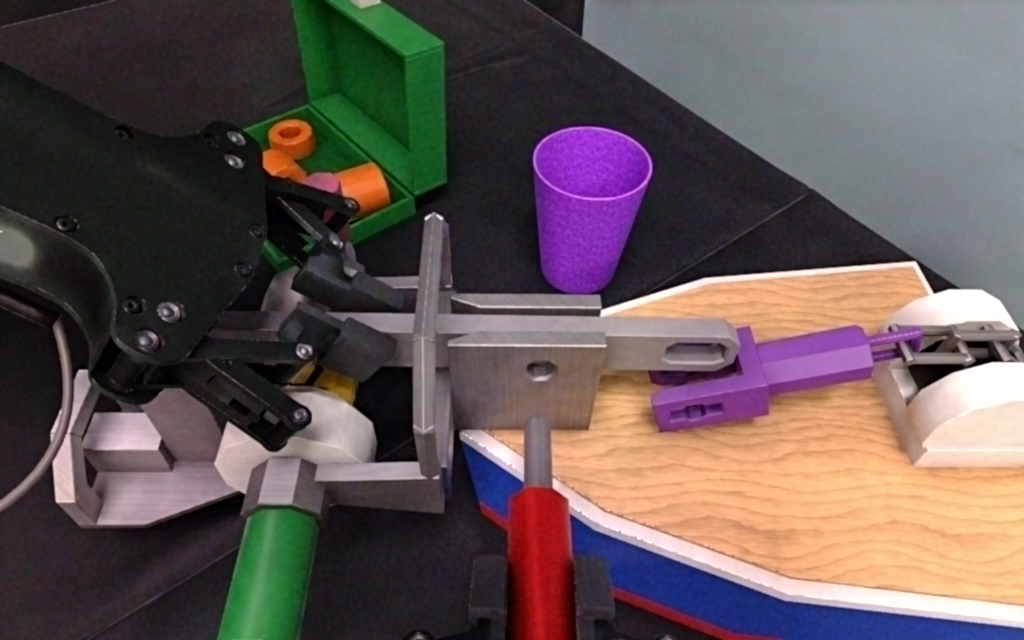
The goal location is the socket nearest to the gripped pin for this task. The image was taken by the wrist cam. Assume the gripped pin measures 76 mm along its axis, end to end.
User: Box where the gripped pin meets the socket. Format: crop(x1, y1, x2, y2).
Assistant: crop(480, 340, 660, 520)
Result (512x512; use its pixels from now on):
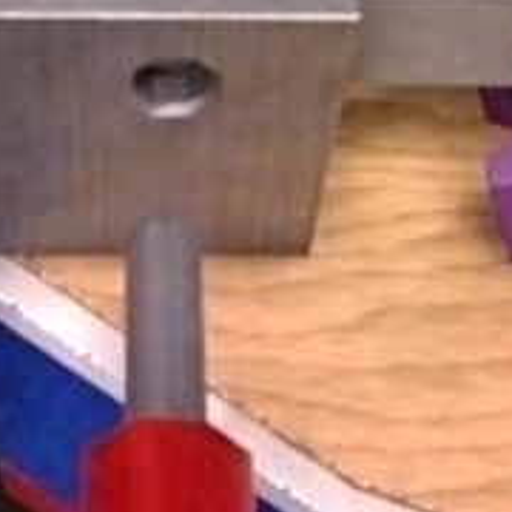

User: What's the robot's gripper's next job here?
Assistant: Tilt the gripped pin's rear end 12 degrees away from the camera, pivoting on its leading end. Move the gripped pin 1.9 mm right. Then slide it straight in.
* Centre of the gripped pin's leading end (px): [162, 215]
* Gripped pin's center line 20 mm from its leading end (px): [164, 359]
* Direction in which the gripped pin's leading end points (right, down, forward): [0.02, -0.62, 0.78]
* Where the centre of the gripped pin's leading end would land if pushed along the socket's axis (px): [157, 86]
